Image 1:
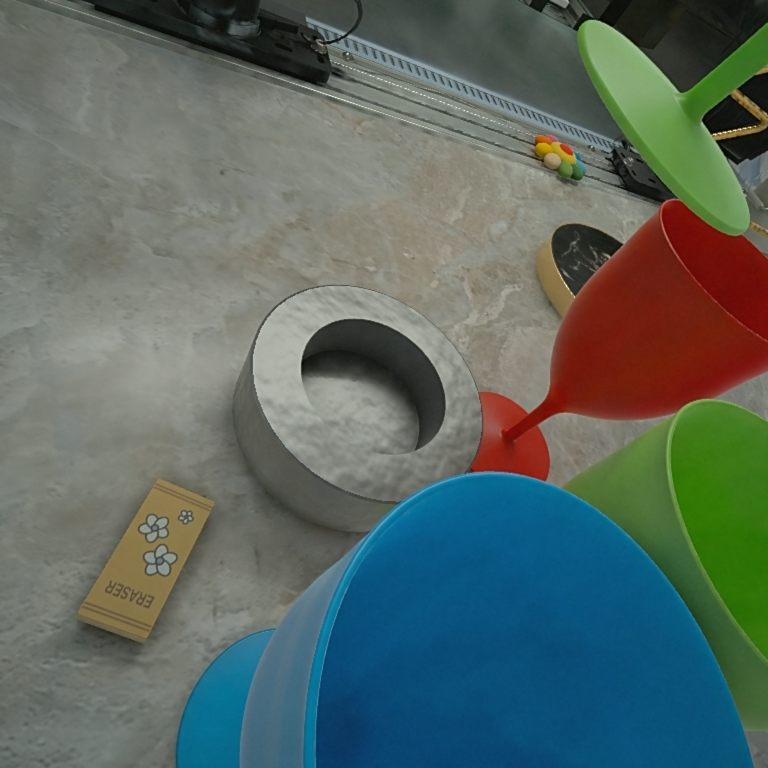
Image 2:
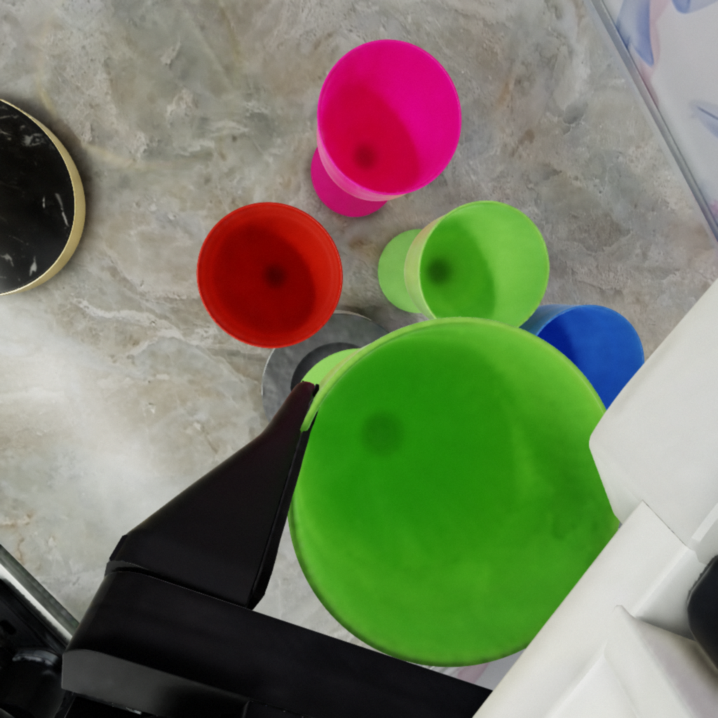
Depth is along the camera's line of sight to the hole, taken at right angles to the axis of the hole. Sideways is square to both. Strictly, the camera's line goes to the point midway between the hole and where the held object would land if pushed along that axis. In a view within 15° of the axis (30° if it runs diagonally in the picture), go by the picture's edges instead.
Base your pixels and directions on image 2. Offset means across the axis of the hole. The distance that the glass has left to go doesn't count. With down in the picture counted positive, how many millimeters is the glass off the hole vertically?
-20.2 mm

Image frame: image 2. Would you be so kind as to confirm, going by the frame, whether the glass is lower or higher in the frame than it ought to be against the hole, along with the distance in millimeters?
Higher, 20.2 mm

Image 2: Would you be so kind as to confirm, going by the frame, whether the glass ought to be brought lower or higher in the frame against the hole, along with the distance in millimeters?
Lower, 20.2 mm

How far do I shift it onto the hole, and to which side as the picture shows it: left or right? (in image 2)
3.7 mm to the right

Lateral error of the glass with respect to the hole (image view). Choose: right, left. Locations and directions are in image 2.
Left

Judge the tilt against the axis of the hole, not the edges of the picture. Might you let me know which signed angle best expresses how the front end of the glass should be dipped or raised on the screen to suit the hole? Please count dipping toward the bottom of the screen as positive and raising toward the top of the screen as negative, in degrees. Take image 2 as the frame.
-9°
